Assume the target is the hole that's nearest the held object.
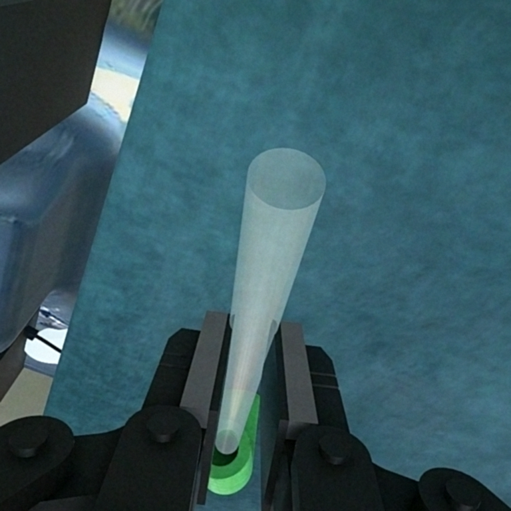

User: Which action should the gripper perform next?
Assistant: Tilt the held object's tail end 5° left and 8° farther from the camera, pivoting on its leading end. Shift the held object 3.3 mm left. Then guide it straight in.

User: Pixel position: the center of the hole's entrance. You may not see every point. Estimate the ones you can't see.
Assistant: (221, 447)

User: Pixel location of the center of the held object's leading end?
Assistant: (227, 441)

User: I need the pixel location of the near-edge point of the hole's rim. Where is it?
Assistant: (225, 465)

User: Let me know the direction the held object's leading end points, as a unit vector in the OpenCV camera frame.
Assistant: [-0.09, 0.51, 0.85]

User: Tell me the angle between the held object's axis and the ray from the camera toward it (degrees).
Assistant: 11°

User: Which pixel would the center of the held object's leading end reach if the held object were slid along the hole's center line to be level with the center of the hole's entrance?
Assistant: (227, 444)

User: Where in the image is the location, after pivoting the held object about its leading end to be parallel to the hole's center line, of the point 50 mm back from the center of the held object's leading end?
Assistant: (218, 401)
